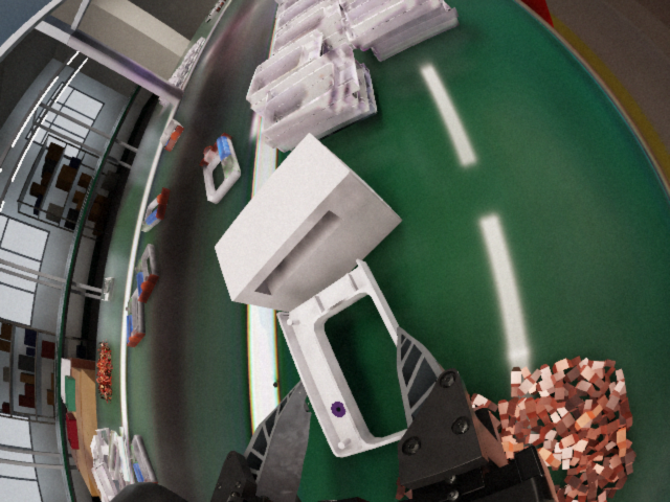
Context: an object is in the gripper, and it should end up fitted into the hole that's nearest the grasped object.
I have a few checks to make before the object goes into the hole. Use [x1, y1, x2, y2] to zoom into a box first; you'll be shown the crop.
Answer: [120, 90, 510, 480]
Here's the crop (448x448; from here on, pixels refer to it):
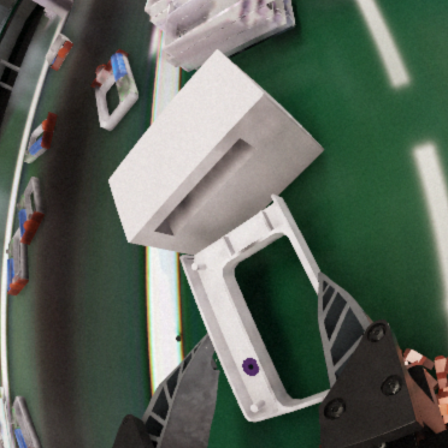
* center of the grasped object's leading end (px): (228, 229)
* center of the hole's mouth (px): (203, 191)
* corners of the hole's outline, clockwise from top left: (239, 137), (257, 149), (174, 236), (153, 231)
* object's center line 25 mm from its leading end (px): (247, 272)
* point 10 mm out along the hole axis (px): (211, 205)
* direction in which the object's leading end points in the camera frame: [-0.39, -0.81, 0.45]
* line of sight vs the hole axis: 52°
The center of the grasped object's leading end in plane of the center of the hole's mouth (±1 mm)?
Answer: no
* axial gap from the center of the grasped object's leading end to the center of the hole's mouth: 0.0192 m
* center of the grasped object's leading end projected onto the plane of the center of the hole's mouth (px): (213, 203)
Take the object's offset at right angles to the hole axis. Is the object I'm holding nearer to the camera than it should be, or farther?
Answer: It's farther than it should be.
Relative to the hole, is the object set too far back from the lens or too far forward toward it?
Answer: Too far back from the lens, 13.2 mm.
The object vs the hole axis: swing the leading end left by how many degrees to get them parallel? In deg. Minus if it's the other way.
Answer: 7
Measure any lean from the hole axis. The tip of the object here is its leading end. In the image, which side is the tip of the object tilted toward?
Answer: Right
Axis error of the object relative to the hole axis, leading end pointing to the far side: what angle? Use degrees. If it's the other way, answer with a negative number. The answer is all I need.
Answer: -9
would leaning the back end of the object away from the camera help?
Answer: no
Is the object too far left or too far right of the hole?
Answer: right
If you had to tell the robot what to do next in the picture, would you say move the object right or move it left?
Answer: I'd say move it left.
